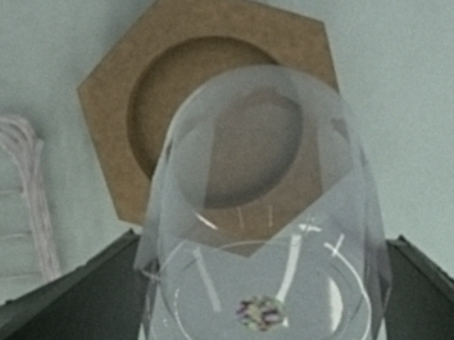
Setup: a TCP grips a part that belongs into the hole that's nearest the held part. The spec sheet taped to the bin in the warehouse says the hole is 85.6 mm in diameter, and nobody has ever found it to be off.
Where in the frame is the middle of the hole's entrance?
x=212, y=124

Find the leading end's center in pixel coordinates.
x=265, y=161

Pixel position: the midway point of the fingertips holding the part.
x=263, y=225

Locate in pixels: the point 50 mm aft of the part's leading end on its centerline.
x=263, y=230

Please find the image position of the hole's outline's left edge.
x=126, y=126

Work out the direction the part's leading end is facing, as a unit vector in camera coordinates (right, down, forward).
[0.06, -0.61, 0.79]

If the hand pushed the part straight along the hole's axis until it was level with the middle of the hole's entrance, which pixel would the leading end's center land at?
x=268, y=144

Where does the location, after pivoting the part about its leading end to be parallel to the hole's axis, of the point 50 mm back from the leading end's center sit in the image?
x=259, y=198

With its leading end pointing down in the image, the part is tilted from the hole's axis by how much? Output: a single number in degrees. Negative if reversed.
-12.7

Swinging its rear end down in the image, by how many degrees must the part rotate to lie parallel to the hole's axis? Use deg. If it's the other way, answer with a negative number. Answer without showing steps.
-12.7

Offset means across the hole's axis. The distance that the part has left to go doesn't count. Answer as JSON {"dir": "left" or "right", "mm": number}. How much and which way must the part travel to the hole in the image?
{"dir": "left", "mm": 26.6}

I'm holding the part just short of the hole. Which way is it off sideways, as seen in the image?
Right.

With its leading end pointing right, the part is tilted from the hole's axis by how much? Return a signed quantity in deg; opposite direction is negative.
-1.4

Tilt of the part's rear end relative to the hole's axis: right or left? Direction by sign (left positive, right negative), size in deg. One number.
-1.4

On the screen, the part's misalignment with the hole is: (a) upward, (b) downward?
(b) downward
